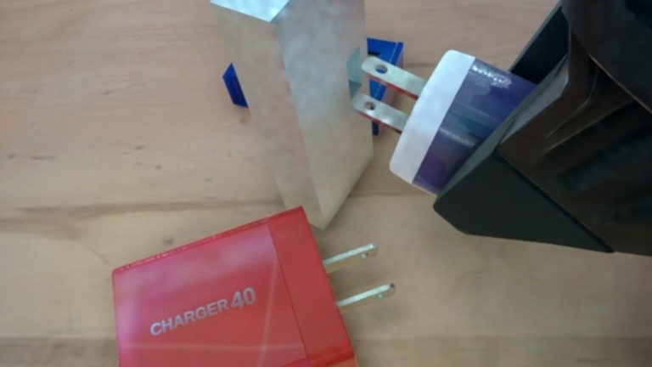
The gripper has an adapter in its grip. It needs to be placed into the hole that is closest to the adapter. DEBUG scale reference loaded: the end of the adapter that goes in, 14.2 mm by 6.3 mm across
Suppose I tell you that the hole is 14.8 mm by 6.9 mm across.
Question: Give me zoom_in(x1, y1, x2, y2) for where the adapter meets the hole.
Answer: zoom_in(270, 0, 520, 250)
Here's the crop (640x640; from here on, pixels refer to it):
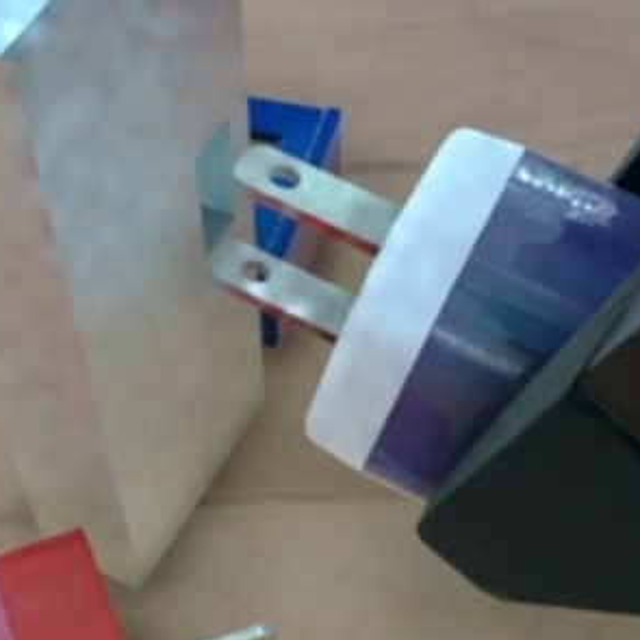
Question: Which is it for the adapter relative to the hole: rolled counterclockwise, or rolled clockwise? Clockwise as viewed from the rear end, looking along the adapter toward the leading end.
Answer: Clockwise
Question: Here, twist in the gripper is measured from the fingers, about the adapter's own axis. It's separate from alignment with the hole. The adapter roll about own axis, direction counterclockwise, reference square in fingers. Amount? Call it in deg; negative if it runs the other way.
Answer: 0
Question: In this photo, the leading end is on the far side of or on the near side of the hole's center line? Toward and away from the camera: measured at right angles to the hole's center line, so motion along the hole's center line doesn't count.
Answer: Near side
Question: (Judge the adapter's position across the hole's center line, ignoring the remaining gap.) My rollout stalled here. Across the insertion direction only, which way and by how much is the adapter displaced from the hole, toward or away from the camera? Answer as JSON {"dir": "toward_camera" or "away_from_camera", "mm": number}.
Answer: {"dir": "toward_camera", "mm": 6.1}
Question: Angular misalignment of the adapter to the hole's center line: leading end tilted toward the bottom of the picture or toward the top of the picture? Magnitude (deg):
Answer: Up, 5°
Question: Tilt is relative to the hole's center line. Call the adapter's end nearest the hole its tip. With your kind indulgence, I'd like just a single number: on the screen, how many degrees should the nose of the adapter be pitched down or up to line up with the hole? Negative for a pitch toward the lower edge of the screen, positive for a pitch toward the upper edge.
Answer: -5°
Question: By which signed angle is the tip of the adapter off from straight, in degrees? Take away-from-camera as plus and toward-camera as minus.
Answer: -11°
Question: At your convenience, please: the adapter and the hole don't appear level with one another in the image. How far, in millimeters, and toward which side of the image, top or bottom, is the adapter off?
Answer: Toward the bottom, 1.8 mm
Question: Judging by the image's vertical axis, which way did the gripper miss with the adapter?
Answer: Down
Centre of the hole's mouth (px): (217, 189)
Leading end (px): (225, 211)
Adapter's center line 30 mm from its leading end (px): (503, 343)
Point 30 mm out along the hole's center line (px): (487, 285)
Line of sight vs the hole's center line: 67°
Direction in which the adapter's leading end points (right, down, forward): [-0.88, -0.45, 0.16]
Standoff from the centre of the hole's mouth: 4.2 mm
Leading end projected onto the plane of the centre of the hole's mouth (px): (189, 198)
